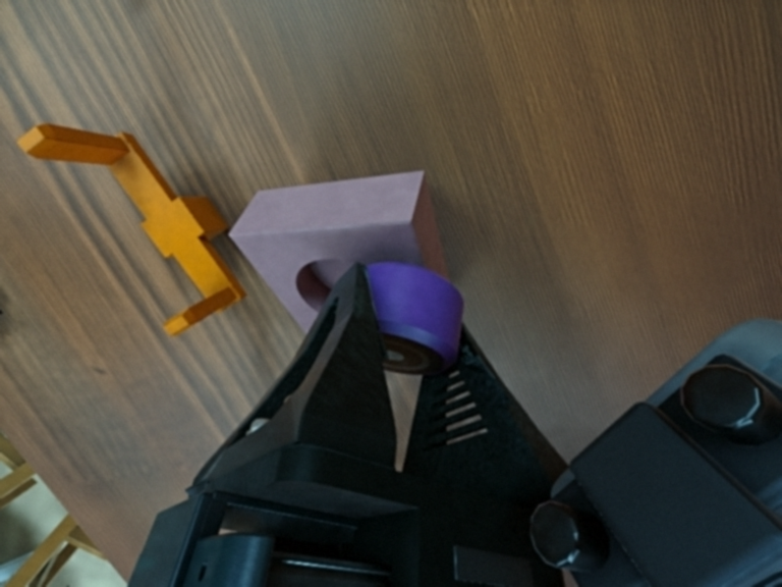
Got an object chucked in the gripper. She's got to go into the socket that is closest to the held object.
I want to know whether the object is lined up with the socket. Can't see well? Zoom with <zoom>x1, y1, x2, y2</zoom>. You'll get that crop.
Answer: <zoom>190, 40, 640, 490</zoom>
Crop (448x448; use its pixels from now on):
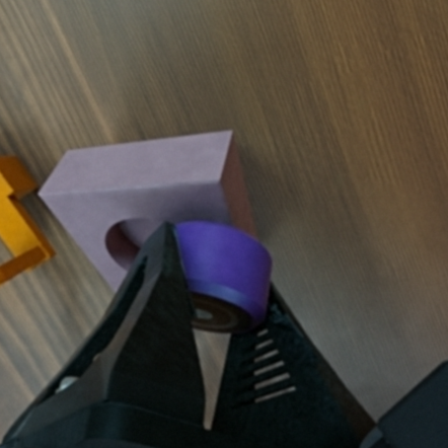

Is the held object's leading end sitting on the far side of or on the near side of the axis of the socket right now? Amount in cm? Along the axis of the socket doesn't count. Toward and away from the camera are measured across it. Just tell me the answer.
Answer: 1.98 cm to the near side

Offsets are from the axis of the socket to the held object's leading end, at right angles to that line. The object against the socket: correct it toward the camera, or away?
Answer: away

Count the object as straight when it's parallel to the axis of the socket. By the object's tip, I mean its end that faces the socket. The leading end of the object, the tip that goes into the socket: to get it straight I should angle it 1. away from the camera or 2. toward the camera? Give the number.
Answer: 1

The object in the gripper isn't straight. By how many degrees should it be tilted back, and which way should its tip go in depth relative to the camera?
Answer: 9°, tip away from the camera

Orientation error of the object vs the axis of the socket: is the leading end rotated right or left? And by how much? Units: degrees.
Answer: 1 degree left

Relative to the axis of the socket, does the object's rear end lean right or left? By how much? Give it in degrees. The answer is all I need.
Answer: 1 degree right

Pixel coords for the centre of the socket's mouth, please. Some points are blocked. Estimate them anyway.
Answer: (157, 255)

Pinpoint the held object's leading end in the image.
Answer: (214, 250)

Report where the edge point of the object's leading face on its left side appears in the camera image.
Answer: (162, 235)

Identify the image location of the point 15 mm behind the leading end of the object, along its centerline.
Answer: (207, 284)

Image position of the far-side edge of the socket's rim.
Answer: (152, 282)

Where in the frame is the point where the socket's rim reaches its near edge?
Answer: (163, 221)

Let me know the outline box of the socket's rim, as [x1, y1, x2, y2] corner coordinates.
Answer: [104, 218, 210, 286]

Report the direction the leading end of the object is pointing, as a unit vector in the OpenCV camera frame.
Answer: [0.21, -0.86, 0.47]

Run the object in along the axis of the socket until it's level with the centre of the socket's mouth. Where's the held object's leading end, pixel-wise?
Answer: (216, 244)

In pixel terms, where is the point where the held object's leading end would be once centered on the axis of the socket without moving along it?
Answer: (155, 261)
